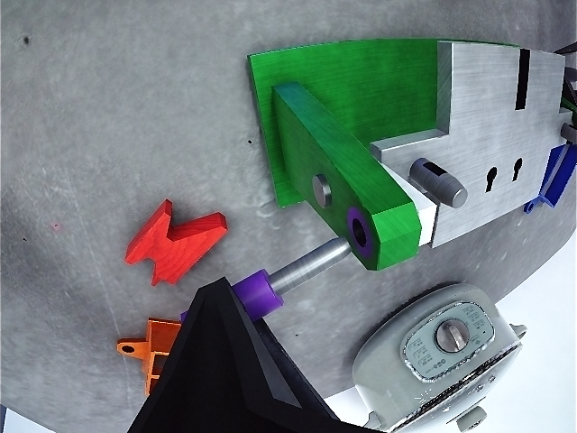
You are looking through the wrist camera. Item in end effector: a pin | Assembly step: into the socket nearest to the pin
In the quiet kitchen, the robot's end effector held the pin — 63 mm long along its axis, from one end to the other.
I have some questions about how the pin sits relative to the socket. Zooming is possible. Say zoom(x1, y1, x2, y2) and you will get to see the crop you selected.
zoom(260, 200, 400, 340)
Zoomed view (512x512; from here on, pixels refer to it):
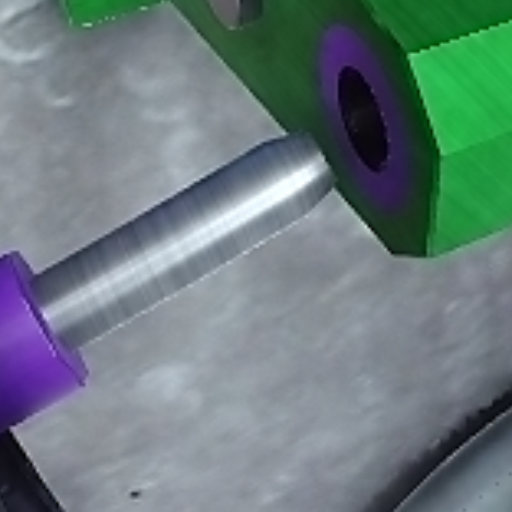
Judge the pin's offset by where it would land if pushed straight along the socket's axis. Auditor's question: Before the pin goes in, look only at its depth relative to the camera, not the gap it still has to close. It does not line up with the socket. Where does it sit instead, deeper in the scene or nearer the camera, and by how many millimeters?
Deeper in the scene, 3 mm
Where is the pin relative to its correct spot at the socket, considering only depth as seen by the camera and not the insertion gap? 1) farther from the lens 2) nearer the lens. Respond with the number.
1
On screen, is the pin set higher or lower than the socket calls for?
lower
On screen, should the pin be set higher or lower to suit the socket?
higher
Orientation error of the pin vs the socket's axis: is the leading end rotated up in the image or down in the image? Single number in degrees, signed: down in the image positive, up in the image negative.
-12
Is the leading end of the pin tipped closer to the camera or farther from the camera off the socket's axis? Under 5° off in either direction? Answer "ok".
closer
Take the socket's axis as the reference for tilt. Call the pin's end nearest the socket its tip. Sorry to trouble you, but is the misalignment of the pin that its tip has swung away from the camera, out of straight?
No
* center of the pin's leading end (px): (321, 156)
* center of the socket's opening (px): (363, 119)
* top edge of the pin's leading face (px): (303, 126)
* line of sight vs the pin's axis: 82°
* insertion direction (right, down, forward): [0.95, -0.29, 0.13]
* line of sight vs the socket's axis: 70°
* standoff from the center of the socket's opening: 4 mm
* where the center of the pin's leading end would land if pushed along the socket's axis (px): (361, 142)
